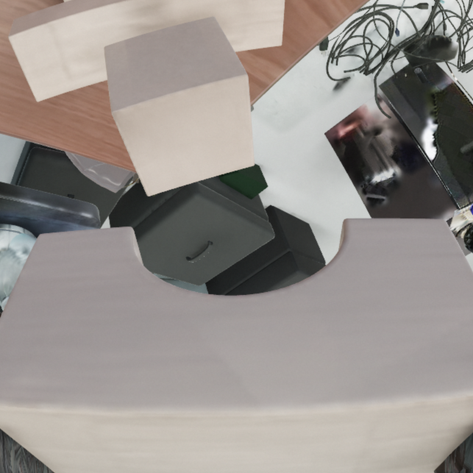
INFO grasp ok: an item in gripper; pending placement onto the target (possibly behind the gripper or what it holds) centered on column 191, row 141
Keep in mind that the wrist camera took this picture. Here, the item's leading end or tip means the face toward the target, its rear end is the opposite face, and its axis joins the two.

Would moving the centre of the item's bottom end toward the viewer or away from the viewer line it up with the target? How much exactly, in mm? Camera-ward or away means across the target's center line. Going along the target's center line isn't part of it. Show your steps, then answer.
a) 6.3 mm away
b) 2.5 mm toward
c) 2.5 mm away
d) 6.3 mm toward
Leading end at (243, 289), target at (191, 141)
Gap along the axis ≈ 41.8 mm
Pushed straight on, it lands at (188, 121)
Its miss has a component of 20.4 px toward the viewer
Scale that way ≈ 3.22 px/mm
Offset = 20.4 / 3.22 = 6.3 mm
So: a
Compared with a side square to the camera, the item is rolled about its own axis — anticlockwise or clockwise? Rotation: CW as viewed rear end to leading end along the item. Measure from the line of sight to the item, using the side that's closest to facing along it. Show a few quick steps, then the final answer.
Across its leading end, its midline runs from (67, 296) to (422, 284)
Square to the camera, that would run from (65, 292) to (420, 288)
So it's rolled about 2° anticlockwise
So: anticlockwise
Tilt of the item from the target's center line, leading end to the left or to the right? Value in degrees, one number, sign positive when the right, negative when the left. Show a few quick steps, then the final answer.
Leading end at (243, 289)
20 mm back along its center line: (244, 401)
If it were straight, that would be at (281, 408)
The difference has a component of 31.9 px to the left
At about 7.18 px/mm, that's 31.9 / 7.18 = 4.4 mm
Its rear end leans asin(4.4 / 20) = 13° that way, so its leading end points to the right
So: 13
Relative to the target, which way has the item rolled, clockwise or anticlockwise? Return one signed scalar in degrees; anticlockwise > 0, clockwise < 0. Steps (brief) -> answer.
Across its leading end, its midline runs from (67, 296) to (422, 284)
Matched to the target, that would run from (72, 305) to (425, 274)
So it's rolled about 5° clockwise
So: -5
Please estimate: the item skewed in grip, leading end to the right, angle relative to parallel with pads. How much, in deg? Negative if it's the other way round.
0
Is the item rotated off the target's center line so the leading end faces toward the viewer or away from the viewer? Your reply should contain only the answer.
away
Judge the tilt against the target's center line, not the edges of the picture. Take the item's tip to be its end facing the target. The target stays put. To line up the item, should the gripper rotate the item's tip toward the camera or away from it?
Rotate the tip 20° toward the camera.
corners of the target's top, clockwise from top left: (109, 113), (249, 73), (256, 167), (147, 199)
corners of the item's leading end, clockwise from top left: (37, 232), (446, 216), (401, 335), (93, 344)
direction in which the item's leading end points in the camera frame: [0.00, -0.75, 0.66]
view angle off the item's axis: 48°
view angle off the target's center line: 44°
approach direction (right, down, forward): [-0.28, -0.88, 0.39]
